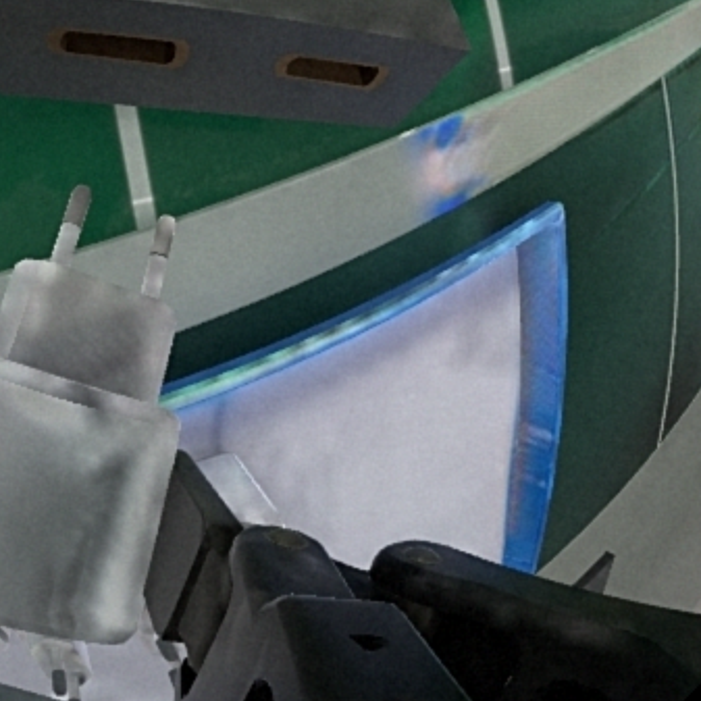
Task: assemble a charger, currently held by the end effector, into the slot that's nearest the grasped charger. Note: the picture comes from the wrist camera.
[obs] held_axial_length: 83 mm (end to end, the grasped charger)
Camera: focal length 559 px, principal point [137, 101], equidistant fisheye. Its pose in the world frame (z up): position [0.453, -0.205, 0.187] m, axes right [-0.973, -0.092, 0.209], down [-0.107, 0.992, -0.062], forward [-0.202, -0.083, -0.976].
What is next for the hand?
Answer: Tilt the charger's tail end 15° to the right and 2° away from the viewer, pivoting on its leading end. Move the charger 6.6 mm toward the viewer. Then slide it straight in.
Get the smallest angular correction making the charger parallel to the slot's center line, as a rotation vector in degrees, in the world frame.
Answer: [1, -7, 13]
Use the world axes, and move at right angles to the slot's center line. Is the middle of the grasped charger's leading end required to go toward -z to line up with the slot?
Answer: no
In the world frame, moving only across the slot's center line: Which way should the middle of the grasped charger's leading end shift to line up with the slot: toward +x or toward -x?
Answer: +x
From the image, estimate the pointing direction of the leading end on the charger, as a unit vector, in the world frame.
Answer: [-0.26, -0.85, -0.45]
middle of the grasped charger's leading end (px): [126, 201]
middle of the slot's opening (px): [119, 46]
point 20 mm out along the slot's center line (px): [119, 122]
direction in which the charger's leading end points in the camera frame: [0.24, -0.79, 0.56]
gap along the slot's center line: 34.8 mm
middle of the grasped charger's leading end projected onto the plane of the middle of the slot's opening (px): [125, 64]
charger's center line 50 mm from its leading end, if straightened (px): [131, 454]
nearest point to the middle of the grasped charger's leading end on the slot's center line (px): [119, 188]
